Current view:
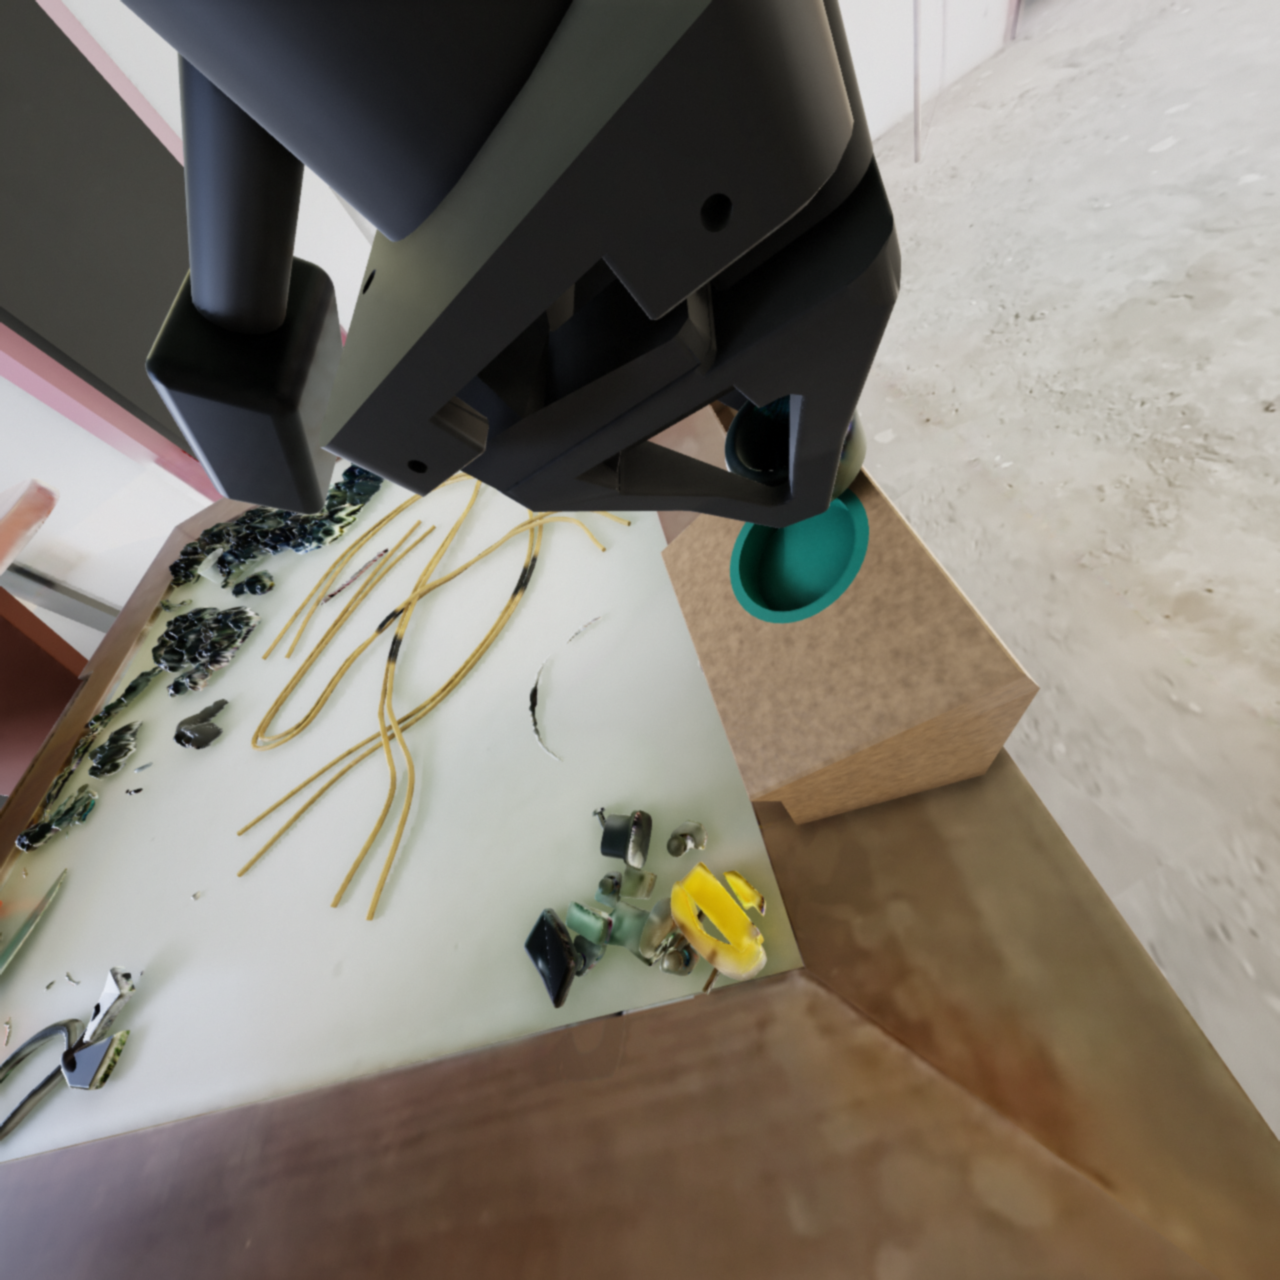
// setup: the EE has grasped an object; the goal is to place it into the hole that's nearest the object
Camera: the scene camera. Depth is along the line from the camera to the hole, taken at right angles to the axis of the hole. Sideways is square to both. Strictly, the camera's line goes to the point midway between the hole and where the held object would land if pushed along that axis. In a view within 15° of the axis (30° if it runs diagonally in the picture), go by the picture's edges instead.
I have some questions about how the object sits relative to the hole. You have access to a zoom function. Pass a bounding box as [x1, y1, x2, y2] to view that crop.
[540, 220, 1050, 730]
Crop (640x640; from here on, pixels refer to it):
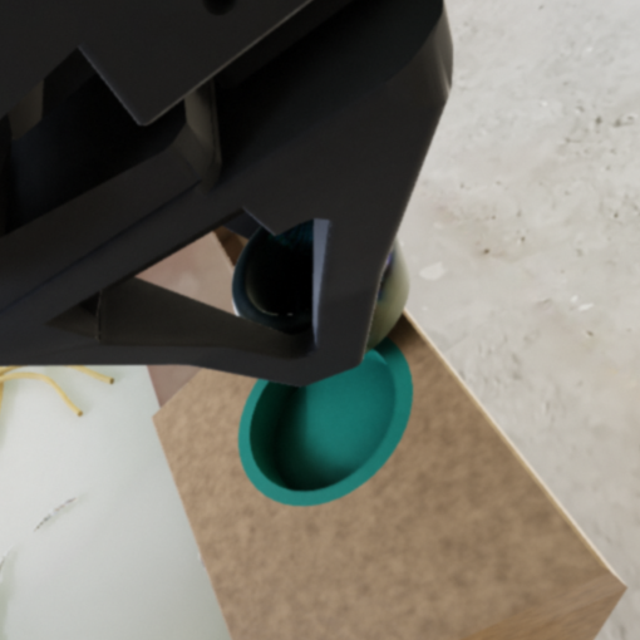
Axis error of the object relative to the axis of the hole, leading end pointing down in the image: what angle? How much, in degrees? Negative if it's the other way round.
9
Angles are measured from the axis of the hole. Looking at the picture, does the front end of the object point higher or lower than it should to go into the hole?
lower
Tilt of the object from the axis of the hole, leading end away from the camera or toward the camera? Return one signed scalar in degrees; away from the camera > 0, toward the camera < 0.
6
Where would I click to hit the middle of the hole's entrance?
x=315, y=415
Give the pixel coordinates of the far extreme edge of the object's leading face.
x=283, y=272
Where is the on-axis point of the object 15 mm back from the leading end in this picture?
x=305, y=266
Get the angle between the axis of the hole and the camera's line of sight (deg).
38°
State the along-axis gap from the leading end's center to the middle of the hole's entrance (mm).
5 mm
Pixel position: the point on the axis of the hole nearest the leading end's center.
x=304, y=407
